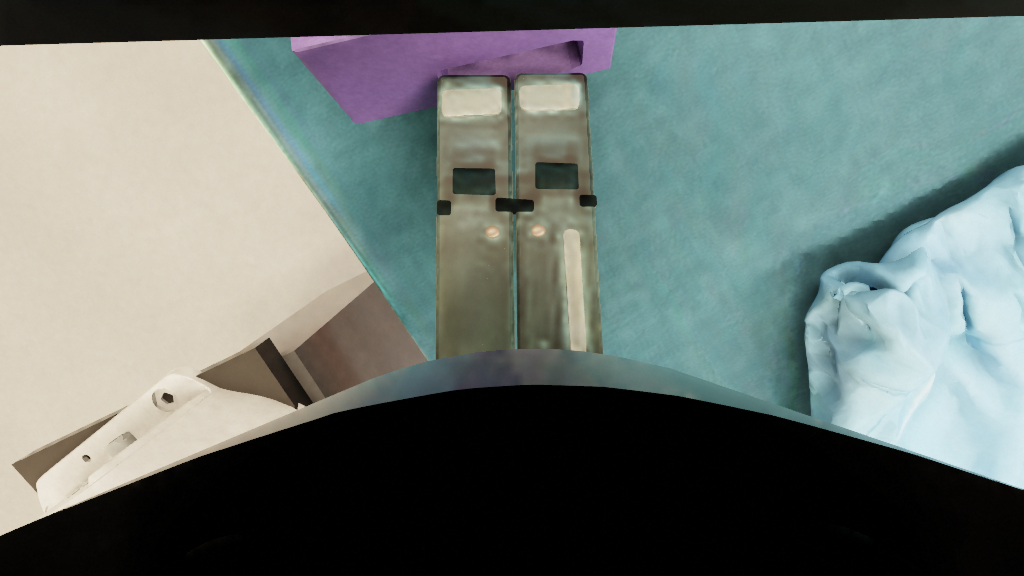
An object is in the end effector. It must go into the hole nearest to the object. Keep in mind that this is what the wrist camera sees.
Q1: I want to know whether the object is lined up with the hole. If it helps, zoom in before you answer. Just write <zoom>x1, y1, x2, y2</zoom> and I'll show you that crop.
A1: <zoom>240, 10, 700, 470</zoom>
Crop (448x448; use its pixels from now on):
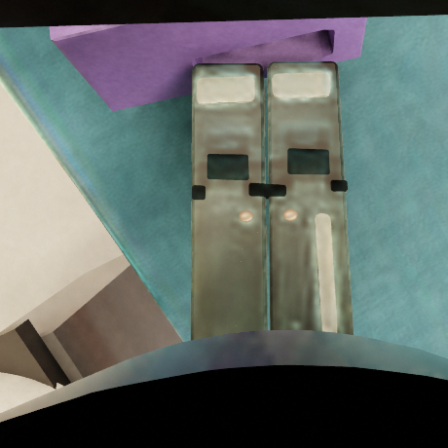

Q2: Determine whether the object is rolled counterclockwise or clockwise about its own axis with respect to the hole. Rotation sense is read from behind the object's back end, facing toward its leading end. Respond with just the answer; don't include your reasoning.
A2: clockwise

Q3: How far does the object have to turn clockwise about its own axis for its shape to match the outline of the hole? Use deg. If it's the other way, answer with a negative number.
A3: -5
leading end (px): (265, 71)
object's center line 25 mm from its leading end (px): (265, 128)

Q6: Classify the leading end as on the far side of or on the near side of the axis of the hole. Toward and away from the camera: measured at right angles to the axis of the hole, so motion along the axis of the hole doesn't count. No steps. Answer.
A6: near side

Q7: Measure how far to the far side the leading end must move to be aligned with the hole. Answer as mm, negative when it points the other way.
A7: 2
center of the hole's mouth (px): (264, 57)
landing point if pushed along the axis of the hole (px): (261, 54)
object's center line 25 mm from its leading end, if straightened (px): (275, 127)
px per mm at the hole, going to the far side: 1.5

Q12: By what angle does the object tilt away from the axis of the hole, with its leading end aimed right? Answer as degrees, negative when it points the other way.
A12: 9

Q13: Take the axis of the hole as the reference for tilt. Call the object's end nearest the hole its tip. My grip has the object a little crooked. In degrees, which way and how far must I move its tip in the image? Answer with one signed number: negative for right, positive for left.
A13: 9°
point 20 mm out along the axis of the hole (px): (272, 101)
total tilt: 9°
